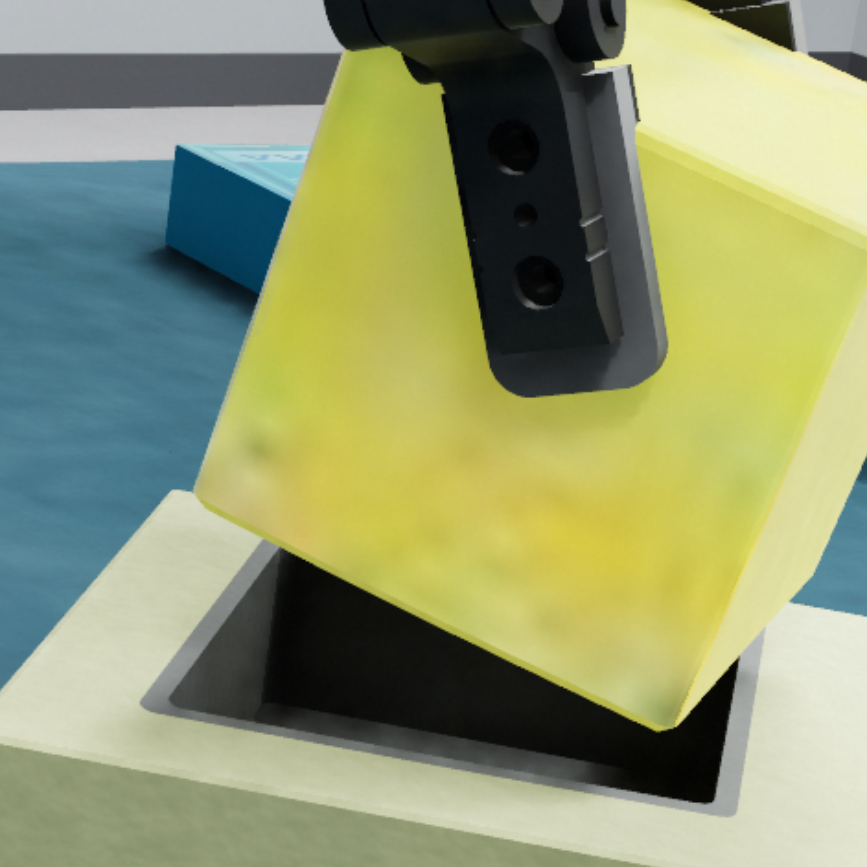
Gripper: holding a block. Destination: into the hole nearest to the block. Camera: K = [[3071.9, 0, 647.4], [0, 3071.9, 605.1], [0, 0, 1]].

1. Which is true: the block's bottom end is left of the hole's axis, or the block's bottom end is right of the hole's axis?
Right
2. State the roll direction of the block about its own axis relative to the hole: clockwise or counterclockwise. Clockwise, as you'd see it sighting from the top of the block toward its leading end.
Clockwise
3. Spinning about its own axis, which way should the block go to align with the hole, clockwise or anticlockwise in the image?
It should go anticlockwise.
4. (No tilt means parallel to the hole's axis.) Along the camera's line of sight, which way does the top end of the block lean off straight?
Toward the camera
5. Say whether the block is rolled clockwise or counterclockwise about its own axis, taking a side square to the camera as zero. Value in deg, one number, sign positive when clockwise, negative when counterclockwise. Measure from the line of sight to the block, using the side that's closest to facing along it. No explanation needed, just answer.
13
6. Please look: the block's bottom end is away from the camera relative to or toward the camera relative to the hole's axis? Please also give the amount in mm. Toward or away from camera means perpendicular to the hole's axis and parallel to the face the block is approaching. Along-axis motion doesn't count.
1.0 mm toward
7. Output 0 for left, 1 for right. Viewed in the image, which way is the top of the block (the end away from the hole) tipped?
1
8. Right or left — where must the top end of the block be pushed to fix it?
It must be pushed to the left.
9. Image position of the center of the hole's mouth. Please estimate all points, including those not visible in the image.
(478, 662)
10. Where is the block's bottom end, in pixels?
(517, 547)
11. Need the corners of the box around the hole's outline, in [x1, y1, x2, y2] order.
[164, 539, 747, 807]
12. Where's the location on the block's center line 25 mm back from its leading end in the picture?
(577, 387)
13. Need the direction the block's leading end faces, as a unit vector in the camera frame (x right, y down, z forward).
[-0.34, 0.85, 0.39]
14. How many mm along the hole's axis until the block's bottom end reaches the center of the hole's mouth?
17.9 mm
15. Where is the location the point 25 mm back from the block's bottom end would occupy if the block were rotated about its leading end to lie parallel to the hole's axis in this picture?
(544, 373)
